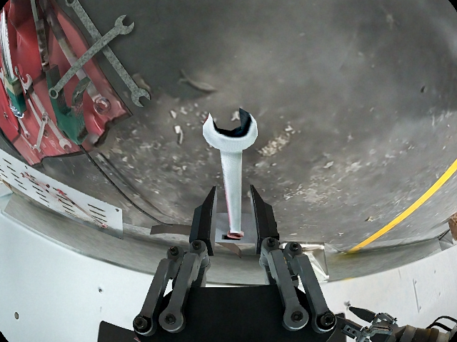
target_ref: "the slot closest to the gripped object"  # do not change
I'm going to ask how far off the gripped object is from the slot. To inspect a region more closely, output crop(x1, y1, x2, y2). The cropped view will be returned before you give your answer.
crop(190, 180, 290, 280)
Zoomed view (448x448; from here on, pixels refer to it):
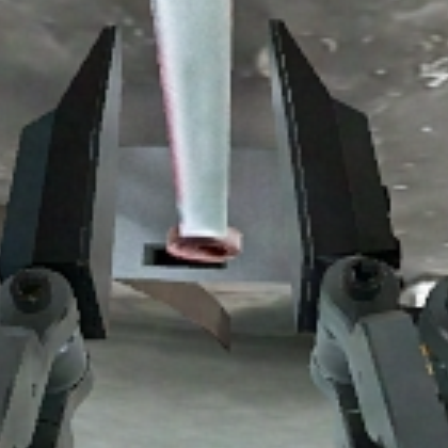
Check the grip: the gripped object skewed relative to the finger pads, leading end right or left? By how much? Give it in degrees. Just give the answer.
0°
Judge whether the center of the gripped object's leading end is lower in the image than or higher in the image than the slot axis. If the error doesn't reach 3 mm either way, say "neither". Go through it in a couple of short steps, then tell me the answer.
Leading end at (205, 252), slot at (184, 256)
Gap along the axis ≈ 4.6 mm
Pushed straight in, it lands at (205, 253)
Its miss has a component of 3.3 px up in the image
Scale that way ≈ 2.9 px/mm
Offset = 3.3 / 2.9 = 1.1 mm
So: neither
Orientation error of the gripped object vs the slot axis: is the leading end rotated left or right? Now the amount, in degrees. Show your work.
Leading end at (205, 252)
50 mm back along its center line: (201, 203)
If it were straight, that would be at (196, 243)
The difference has a component of 5.1 px right
At about 3.59 px/mm, that's 5.1 / 3.59 = 1.4 mm
Its tail end leans asin(1.4 / 50) = 2° that way, so its leading end points left
So: left, 2°
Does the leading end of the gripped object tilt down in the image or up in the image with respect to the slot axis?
down
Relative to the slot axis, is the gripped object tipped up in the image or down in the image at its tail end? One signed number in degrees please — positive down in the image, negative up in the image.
-13
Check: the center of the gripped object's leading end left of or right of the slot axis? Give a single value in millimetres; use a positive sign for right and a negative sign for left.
7.2
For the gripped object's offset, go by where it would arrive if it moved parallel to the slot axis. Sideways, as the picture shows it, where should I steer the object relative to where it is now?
Further left
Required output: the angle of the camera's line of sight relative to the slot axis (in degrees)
5°
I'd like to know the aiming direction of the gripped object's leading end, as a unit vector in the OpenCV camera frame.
[0.05, 0.59, 0.81]
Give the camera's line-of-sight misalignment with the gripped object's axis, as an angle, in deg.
16°
